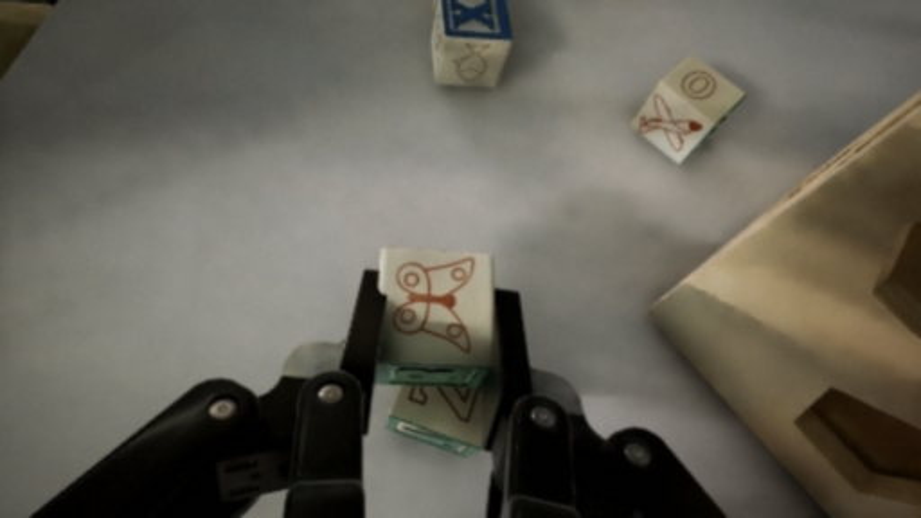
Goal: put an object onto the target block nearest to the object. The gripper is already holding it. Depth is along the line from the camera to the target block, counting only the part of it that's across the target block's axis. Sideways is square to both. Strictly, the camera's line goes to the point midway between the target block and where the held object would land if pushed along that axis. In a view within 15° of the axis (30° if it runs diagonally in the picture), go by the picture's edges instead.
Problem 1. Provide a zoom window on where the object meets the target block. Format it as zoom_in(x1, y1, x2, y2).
zoom_in(240, 138, 620, 518)
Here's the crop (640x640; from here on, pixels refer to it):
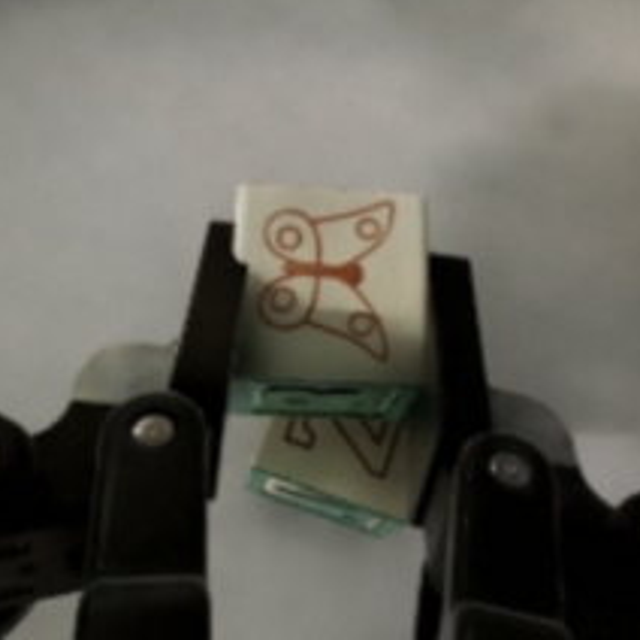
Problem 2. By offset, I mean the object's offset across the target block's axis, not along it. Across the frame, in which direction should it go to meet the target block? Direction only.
right
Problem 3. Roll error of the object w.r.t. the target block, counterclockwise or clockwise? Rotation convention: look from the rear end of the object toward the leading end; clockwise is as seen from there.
counterclockwise
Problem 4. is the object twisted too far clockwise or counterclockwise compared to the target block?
counterclockwise
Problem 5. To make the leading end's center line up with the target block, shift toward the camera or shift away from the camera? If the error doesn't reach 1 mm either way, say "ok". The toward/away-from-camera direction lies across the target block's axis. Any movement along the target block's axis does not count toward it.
toward
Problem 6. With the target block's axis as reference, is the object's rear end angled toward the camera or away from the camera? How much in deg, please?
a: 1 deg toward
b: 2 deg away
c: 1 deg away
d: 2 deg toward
d
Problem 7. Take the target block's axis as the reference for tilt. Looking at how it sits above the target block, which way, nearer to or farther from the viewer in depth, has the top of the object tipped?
Toward the viewer
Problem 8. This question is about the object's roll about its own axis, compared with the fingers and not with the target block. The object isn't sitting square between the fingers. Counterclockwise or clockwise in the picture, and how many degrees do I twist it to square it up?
Clockwise, 5°
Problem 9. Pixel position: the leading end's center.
(316, 332)
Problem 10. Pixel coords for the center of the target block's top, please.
(356, 411)
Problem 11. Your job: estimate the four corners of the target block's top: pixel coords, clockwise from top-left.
(307, 306), (456, 361), (409, 526), (247, 466)
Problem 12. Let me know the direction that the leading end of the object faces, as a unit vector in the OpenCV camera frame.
[-0.15, 0.39, 0.91]
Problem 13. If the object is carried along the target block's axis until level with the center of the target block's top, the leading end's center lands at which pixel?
(313, 342)
